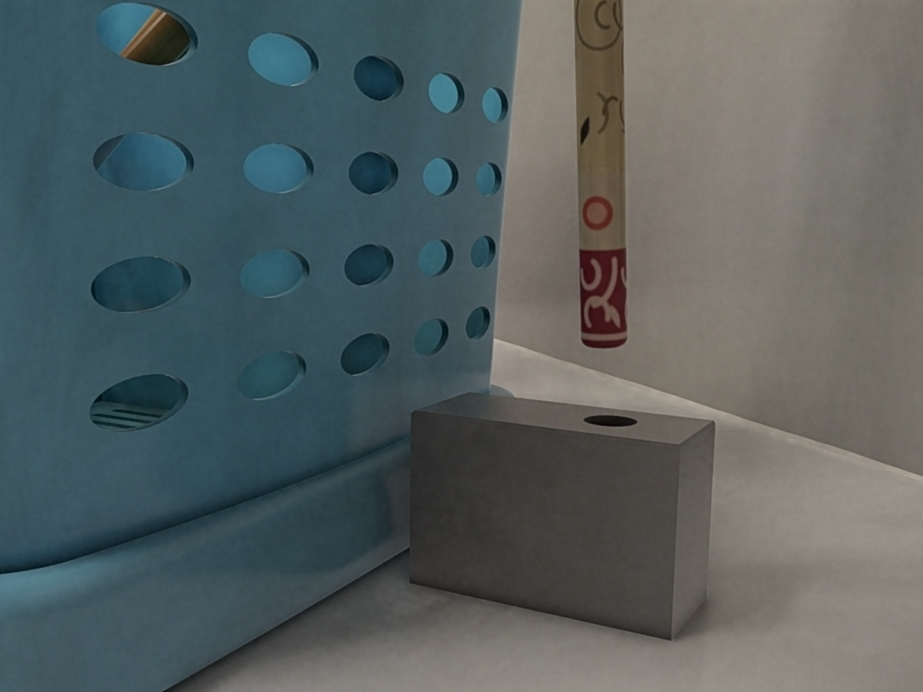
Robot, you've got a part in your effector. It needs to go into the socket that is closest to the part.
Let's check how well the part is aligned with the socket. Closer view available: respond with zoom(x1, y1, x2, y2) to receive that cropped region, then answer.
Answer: zoom(440, 230, 720, 510)
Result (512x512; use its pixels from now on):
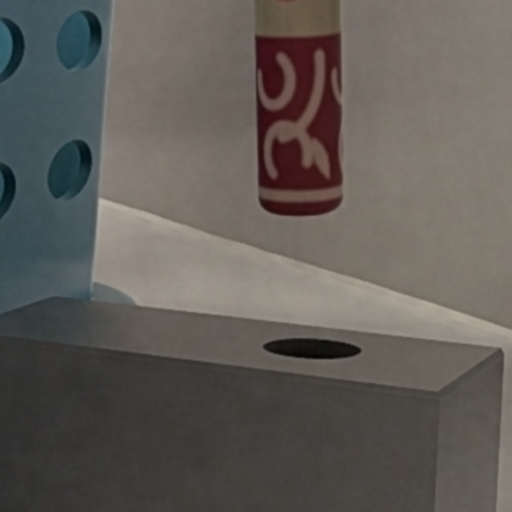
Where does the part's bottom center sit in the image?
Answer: x=301, y=211
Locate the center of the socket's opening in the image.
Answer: x=312, y=348
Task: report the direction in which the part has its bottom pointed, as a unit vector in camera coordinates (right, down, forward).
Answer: [0.04, 0.98, 0.18]
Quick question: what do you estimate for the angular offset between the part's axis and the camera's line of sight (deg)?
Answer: 79
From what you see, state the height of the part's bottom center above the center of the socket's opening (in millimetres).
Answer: 12
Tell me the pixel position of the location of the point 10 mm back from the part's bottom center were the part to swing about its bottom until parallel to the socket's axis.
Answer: x=305, y=96
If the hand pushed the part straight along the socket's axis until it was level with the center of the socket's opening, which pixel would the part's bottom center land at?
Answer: x=296, y=345
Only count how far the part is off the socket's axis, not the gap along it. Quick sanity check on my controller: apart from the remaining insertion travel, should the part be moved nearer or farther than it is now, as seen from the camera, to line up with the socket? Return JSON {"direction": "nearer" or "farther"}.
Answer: {"direction": "nearer"}
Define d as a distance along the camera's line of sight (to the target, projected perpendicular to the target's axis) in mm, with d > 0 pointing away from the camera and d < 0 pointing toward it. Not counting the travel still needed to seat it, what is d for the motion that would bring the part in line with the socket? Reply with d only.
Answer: -1
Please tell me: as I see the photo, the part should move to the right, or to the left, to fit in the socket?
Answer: To the right
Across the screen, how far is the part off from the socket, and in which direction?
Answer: 1 mm to the left
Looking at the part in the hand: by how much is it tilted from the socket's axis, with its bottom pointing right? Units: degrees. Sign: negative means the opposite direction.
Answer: 3
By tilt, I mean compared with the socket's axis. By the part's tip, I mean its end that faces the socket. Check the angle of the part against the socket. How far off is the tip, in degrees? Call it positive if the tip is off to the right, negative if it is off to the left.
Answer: +3°
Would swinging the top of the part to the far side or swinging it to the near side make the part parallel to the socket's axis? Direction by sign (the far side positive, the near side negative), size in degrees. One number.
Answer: 3
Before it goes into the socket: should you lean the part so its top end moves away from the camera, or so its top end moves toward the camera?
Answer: away
